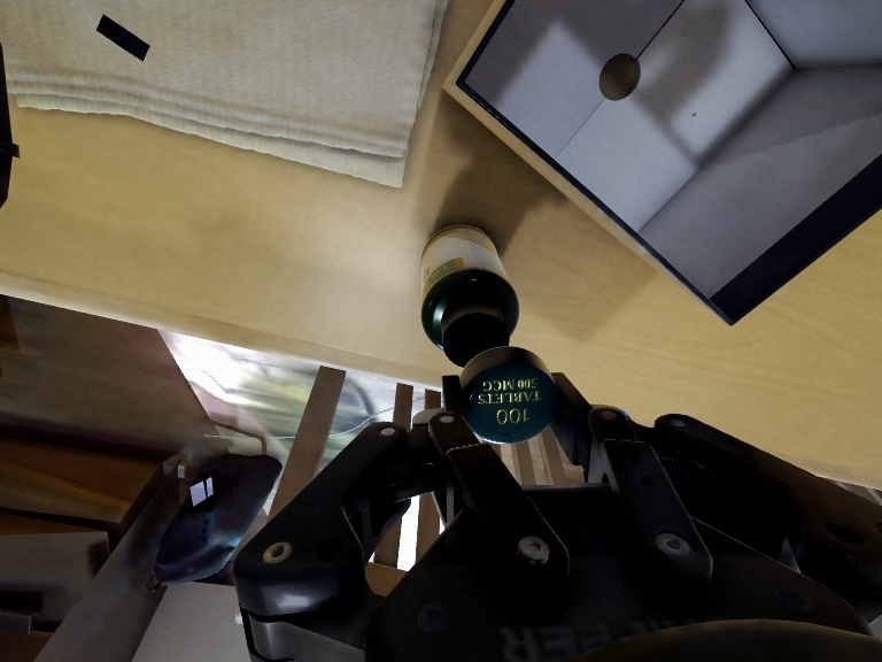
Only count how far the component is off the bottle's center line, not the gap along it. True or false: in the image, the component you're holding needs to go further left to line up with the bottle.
True
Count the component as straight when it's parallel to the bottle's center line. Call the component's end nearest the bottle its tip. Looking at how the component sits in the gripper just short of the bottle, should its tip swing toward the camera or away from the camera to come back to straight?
Its tip should swing 4° toward the camera.
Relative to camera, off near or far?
Far
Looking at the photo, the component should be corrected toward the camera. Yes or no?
Yes
